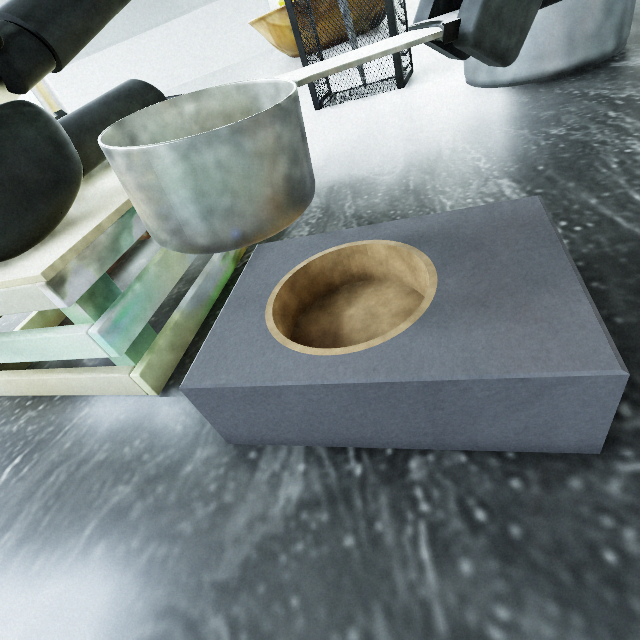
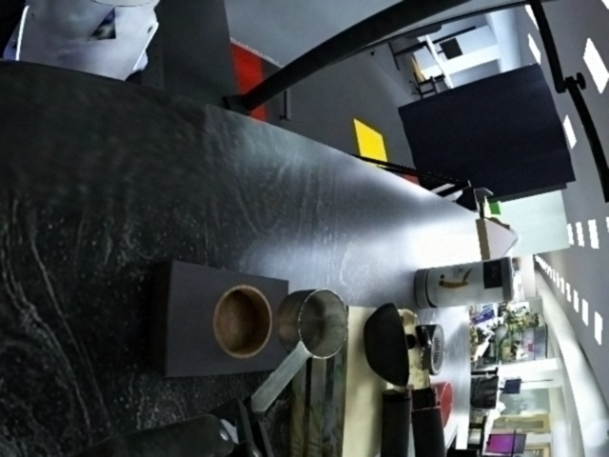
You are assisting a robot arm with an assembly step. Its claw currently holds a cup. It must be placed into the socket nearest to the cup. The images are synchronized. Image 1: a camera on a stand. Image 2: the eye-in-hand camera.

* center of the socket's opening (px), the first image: (346, 289)
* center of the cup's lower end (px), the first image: (236, 211)
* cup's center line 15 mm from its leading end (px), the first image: (214, 151)
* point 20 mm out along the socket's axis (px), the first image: (326, 228)
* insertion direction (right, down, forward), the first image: [0.29, 0.72, 0.63]
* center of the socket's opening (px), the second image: (244, 321)
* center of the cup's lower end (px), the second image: (298, 322)
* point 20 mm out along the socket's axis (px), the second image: (264, 323)
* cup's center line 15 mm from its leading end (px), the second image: (315, 323)
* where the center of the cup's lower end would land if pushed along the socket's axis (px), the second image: (268, 320)
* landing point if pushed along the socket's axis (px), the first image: (278, 299)
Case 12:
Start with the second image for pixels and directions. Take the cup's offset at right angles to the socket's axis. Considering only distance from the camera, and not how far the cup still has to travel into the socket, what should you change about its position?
Move it closer to the camera
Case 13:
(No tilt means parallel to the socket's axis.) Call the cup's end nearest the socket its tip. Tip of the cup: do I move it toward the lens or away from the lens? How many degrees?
Toward the lens, 7°
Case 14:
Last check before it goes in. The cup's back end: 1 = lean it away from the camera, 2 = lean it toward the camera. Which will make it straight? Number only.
1
